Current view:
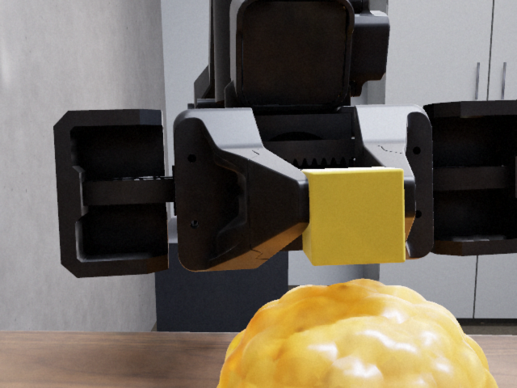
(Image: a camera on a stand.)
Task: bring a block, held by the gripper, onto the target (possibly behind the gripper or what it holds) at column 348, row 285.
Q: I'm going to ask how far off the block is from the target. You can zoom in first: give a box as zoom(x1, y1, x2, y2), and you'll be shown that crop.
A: zoom(250, 150, 440, 340)
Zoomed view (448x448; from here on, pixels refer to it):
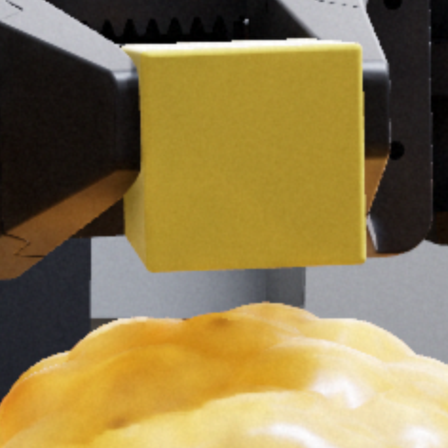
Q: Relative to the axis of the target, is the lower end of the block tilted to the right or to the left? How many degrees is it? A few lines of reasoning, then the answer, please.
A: Lower end at (237, 251)
20 mm back along its center line: (233, 83)
If it were straight, that would be at (241, 85)
The difference has a component of 8.0 px to the left
At about 8.6 px/mm, that's 8.0 / 8.6 = 0.9 mm
Its back end leans asin(0.9 / 20) = 3° that way, so its lower end points to the right
=> Right, 3°
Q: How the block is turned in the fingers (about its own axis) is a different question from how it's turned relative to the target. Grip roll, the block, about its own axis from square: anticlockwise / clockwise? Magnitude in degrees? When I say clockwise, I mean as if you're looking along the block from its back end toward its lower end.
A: Clockwise, 6°
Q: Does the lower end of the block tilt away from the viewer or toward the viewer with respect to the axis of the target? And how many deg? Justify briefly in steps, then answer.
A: Lower end at (237, 251)
20 mm back along its center line: (233, 83)
If it were straight, that would be at (241, 85)
The difference has a component of 3.4 px away from the viewer
At about 1.47 px/mm, that's 3.4 / 1.47 = 2.3 mm
Its back end leans asin(2.3 / 20) = 7° that way, so its lower end points toward the viewer
=> Toward, 7°
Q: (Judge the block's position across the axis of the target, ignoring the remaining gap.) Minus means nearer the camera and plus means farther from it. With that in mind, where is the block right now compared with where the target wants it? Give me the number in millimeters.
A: -2.8 mm
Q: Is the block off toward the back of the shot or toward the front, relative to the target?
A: Toward the front
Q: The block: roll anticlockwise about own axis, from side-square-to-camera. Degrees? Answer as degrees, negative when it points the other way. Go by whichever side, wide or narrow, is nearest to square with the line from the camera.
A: 10
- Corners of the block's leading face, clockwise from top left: (124, 238), (315, 231), (367, 265), (146, 274)
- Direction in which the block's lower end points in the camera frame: [0.03, 1.00, 0.06]
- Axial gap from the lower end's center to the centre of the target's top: 9.4 mm
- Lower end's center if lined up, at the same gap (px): (234, 244)
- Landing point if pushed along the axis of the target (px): (235, 326)
